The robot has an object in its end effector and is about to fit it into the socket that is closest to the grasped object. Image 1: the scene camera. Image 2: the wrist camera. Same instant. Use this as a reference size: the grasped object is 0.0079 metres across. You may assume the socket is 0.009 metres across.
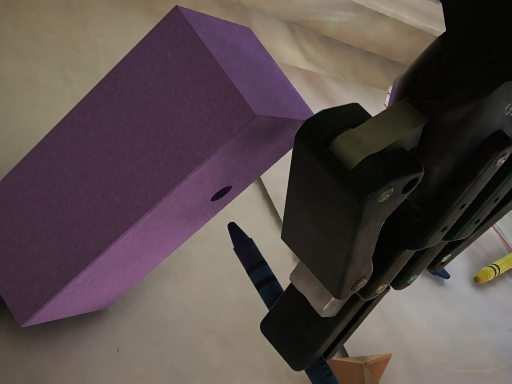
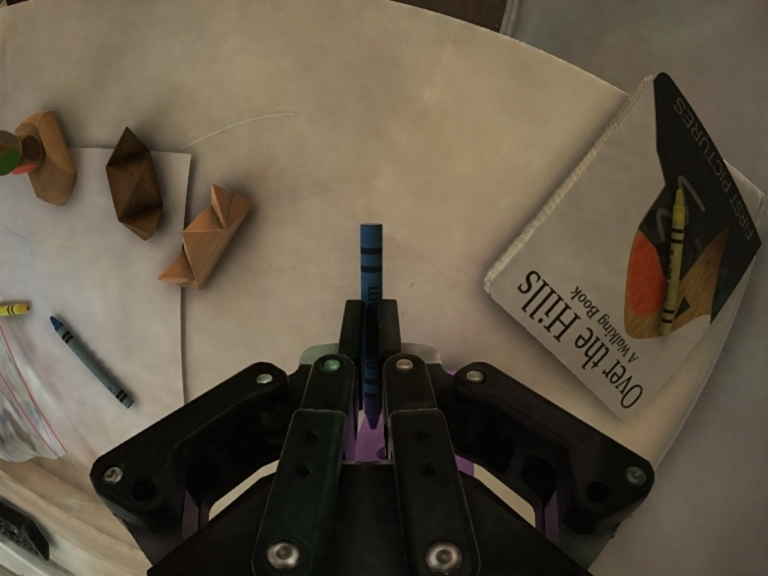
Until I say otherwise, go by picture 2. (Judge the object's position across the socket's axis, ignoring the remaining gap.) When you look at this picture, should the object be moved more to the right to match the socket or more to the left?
right
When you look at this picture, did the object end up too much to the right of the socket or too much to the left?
left
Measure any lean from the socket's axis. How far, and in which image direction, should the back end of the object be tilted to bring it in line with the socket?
5° to the left
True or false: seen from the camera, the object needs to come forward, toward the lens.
True
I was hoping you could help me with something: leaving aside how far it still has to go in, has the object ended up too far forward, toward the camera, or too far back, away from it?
back
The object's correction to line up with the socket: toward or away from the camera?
Toward
